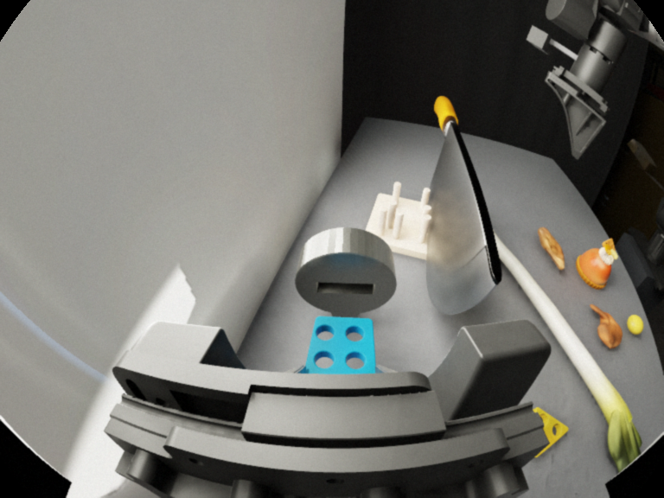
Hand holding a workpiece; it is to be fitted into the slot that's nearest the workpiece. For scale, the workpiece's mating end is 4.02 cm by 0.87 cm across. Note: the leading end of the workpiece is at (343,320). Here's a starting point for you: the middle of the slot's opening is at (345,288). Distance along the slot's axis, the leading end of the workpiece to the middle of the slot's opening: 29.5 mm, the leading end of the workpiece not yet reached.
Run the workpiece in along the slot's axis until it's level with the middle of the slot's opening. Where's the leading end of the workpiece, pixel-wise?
(345,286)

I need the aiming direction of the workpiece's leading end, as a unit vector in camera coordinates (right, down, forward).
[0.06, -0.64, 0.77]

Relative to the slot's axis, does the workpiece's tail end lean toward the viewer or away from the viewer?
Toward

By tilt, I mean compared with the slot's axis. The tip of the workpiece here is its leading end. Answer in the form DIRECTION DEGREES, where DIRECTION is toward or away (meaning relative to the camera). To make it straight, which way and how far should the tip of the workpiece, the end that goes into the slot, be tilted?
toward 5

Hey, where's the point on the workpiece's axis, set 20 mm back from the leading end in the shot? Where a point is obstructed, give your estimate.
(342,345)

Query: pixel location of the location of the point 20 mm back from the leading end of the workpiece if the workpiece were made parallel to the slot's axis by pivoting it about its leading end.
(342,346)

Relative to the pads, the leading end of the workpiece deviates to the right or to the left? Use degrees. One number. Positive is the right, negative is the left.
+3

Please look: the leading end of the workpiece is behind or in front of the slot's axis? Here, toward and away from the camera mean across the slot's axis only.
In front

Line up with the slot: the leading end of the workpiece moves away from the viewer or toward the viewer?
Away

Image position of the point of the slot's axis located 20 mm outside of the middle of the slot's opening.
(344,310)

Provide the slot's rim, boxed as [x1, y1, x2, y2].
[315, 282, 375, 294]

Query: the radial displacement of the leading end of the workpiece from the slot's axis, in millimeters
2.7
